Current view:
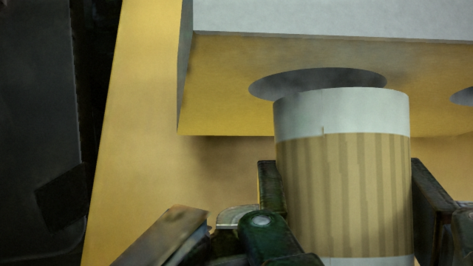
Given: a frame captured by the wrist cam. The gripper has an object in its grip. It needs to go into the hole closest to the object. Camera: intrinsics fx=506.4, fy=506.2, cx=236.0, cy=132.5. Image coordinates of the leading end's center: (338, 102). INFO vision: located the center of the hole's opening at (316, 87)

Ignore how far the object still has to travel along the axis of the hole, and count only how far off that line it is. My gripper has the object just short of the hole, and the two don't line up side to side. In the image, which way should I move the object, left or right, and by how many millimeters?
Left, 7.0 mm
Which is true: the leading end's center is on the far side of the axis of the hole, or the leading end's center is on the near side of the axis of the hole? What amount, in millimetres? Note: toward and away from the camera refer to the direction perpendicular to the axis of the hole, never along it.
Far side, 1.7 mm
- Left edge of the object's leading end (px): (273, 106)
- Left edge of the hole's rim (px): (248, 92)
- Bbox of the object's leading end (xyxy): [272, 86, 408, 115]
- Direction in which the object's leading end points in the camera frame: [-0.01, -0.99, 0.15]
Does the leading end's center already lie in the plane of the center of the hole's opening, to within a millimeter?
No
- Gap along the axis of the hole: 5.0 mm
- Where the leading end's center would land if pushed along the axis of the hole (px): (338, 87)
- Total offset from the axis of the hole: 7.2 mm
